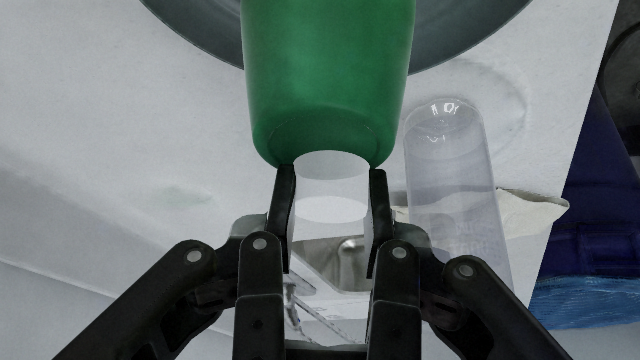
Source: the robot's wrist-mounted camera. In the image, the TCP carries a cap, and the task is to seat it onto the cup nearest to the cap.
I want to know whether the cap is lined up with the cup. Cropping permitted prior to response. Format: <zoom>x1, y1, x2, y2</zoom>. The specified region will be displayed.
<zoom>200, 60, 440, 300</zoom>
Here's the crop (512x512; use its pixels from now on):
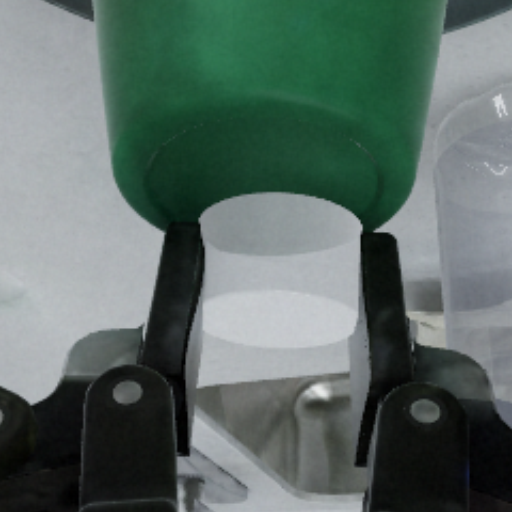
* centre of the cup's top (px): (263, 184)
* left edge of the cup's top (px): (111, 181)
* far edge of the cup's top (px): (262, 256)
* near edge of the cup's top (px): (264, 88)
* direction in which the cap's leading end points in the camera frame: [0.05, -0.92, 0.39]
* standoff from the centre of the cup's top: 2 mm
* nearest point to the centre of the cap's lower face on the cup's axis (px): (263, 193)
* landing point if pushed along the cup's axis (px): (280, 222)
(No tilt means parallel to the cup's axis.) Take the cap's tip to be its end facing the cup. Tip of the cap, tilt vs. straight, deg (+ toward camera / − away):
5°
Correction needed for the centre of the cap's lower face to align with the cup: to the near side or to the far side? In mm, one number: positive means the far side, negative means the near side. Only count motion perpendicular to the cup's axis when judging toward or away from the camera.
-12
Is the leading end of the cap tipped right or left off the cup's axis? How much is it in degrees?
right, 1°
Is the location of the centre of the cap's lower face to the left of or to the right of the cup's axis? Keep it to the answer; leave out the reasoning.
right
